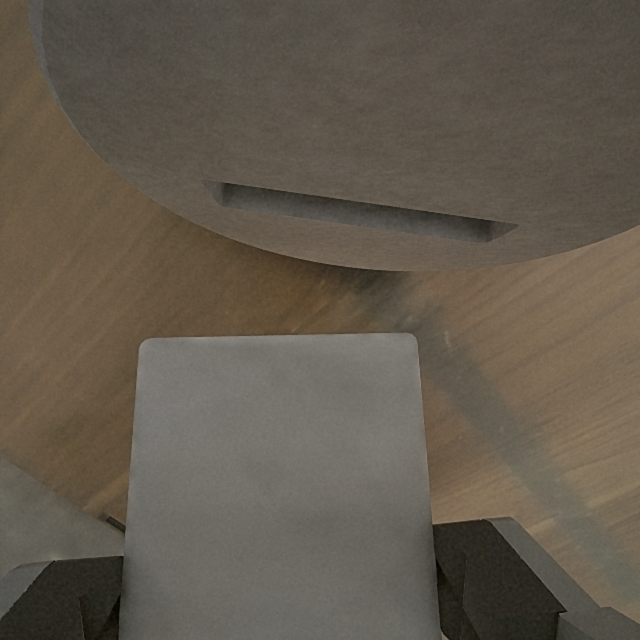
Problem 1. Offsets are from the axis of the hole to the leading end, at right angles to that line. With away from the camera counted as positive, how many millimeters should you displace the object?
-1.0 mm
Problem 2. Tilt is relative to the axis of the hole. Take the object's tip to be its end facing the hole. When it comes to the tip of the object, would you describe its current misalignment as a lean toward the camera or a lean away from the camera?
Away
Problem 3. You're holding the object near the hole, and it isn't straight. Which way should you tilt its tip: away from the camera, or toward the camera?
toward
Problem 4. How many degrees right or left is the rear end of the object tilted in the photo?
8° right.
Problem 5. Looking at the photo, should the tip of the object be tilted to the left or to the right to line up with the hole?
To the right.
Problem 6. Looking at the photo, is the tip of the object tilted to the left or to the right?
To the left.
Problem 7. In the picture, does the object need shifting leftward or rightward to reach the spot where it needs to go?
It needs shifting rightward.
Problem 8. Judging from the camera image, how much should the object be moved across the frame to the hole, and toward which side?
10.1 mm toward the right
